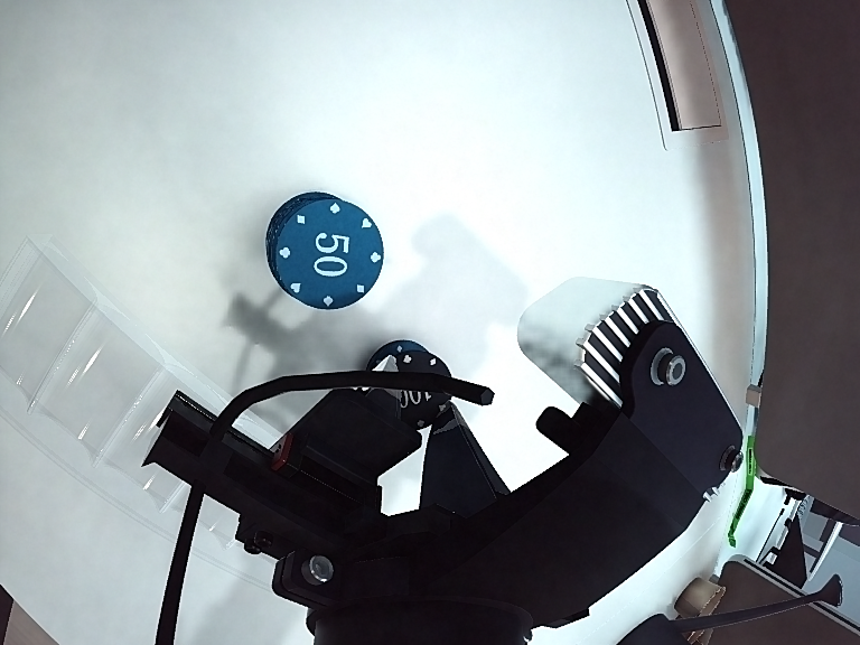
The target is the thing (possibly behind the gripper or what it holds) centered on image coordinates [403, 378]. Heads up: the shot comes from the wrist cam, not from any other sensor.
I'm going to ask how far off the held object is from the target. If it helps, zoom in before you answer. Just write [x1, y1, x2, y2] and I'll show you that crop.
[300, 300, 490, 490]
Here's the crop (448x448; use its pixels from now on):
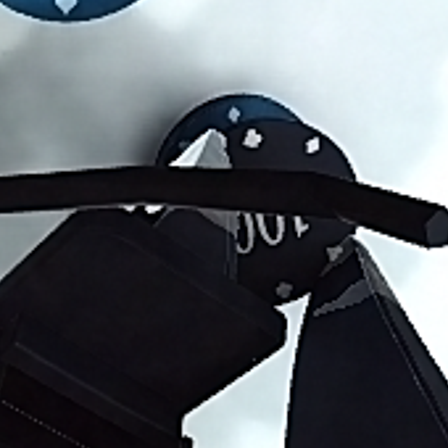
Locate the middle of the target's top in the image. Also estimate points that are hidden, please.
[242, 185]
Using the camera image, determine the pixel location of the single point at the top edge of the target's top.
[240, 99]
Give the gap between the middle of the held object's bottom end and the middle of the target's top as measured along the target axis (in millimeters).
23.0 mm
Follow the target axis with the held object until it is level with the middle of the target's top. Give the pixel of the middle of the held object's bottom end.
[223, 176]
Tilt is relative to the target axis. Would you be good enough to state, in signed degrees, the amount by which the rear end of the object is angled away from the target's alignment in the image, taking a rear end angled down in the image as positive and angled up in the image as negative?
-3°
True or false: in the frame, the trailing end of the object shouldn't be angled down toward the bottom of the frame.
False
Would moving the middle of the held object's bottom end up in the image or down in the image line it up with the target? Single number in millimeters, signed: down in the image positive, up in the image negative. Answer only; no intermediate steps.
2.8
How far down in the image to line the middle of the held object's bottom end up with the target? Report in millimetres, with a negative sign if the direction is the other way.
2.8
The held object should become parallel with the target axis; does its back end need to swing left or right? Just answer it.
Right
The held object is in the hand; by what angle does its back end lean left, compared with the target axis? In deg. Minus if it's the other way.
4
